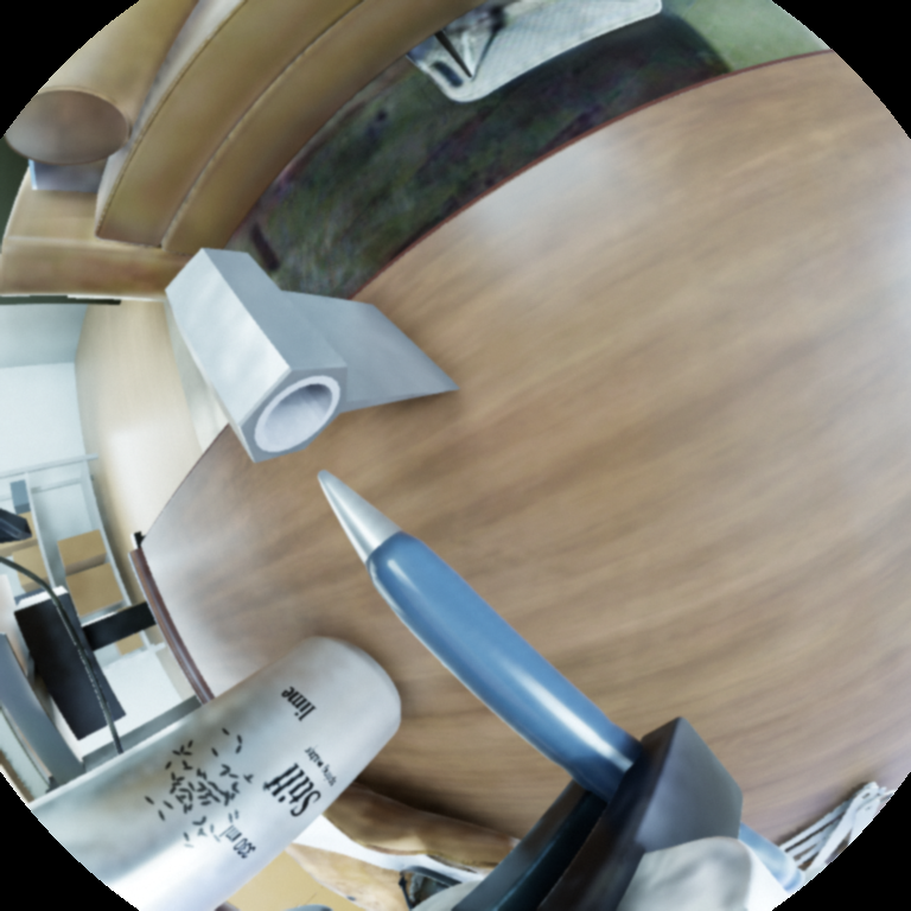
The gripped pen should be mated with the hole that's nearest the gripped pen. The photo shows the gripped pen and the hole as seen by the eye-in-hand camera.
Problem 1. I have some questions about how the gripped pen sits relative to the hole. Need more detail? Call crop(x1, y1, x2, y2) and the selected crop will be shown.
crop(120, 270, 480, 630)
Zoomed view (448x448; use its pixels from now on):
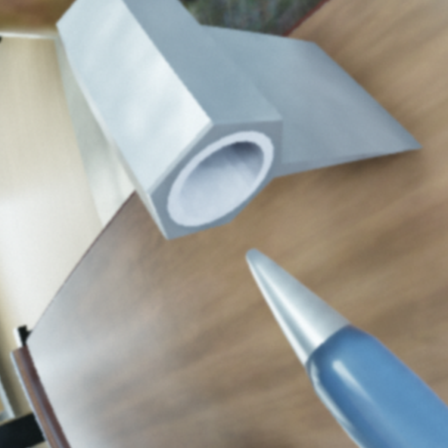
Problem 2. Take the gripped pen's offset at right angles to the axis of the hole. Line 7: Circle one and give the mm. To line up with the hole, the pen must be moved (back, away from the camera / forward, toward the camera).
Forward, toward the camera, 1 mm
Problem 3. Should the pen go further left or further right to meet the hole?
right
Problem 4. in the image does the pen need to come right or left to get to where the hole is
right
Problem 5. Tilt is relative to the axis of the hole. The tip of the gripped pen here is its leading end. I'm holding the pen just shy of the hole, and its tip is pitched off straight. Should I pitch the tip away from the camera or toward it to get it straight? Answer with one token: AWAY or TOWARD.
TOWARD
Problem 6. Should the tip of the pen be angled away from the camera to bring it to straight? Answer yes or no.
no
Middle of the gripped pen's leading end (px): (248, 250)
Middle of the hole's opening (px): (222, 181)
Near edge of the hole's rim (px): (206, 156)
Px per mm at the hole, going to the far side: 4.1
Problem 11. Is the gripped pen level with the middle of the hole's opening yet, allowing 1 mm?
No
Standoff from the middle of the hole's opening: 9 mm
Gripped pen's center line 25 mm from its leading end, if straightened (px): (388, 417)
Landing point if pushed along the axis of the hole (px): (208, 195)
